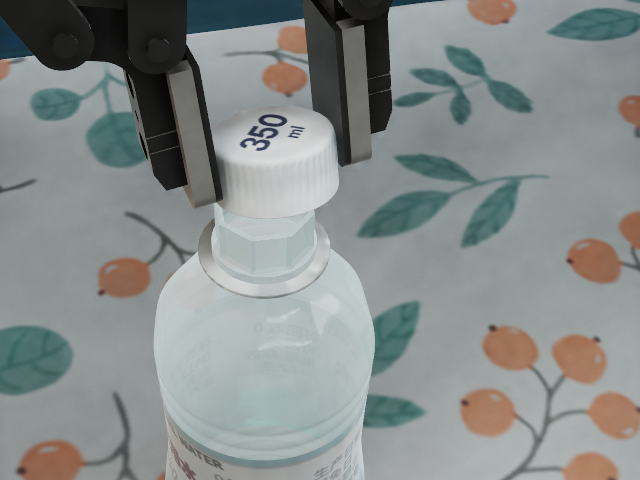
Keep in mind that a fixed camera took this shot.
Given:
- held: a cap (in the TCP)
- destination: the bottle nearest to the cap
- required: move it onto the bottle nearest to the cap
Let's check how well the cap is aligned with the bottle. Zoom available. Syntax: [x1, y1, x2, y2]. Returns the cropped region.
[200, 80, 430, 310]
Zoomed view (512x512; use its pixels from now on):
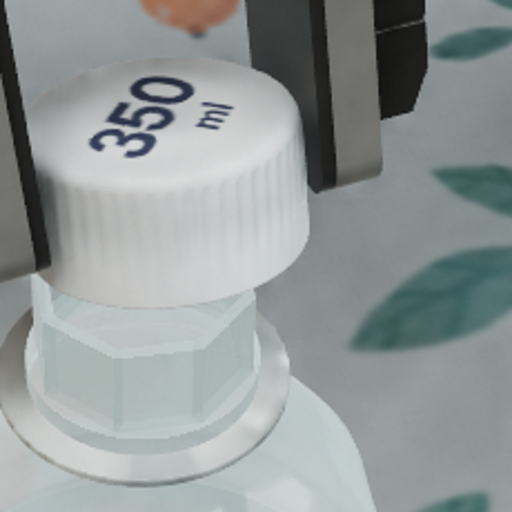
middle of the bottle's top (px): (142, 278)
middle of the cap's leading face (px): (168, 238)
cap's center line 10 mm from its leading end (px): (160, 154)
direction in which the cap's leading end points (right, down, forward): [0.07, 0.85, 0.52]
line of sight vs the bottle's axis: 46°
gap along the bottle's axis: 6.3 mm
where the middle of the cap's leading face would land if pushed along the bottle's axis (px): (168, 281)

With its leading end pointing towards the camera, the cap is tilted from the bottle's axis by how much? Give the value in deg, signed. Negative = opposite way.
14

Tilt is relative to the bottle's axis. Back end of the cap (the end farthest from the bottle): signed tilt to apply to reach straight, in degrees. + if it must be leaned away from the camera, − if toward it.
-14°

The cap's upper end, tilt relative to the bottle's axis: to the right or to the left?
left

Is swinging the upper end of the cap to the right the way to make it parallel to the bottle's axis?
yes

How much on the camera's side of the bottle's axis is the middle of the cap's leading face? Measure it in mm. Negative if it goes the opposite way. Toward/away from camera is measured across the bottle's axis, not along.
0.5
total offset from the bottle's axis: 2.8 mm
